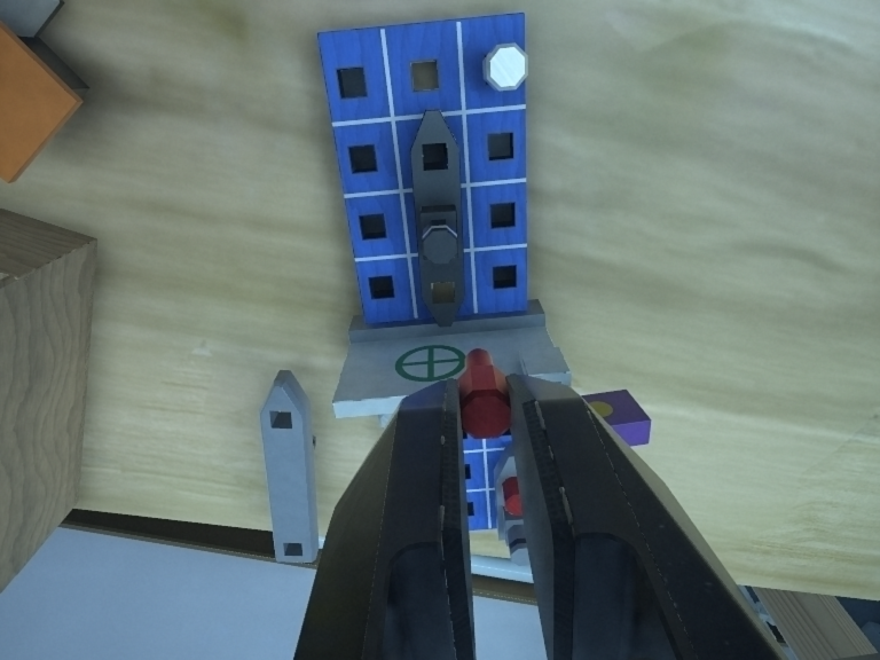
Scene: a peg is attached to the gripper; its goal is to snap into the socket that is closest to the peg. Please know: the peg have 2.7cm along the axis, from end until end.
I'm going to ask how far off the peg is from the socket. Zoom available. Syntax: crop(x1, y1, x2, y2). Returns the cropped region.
crop(340, 200, 620, 480)
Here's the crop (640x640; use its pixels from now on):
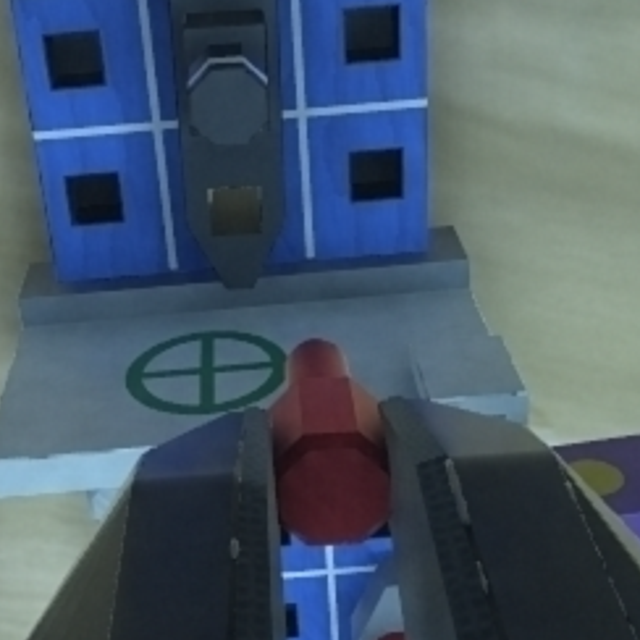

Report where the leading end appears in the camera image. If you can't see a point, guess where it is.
(314, 355)

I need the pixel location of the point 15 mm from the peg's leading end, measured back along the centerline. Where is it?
(324, 425)

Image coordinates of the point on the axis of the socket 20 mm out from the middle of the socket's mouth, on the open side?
(238, 268)

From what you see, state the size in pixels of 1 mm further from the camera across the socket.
6.3

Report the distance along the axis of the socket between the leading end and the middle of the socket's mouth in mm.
53.9 mm

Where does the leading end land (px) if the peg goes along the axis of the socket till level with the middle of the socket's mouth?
(284, 174)

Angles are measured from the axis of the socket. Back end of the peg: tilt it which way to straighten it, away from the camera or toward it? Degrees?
Away from the camera, 4°

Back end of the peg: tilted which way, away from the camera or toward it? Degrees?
Toward the camera, 4°

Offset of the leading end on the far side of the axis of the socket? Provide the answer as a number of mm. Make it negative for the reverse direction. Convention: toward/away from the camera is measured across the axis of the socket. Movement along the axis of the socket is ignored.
-5.0

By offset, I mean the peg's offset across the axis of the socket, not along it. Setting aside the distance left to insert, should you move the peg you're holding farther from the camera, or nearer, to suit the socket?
Farther

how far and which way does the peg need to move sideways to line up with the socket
7.8 mm left

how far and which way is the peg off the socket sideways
7.8 mm right
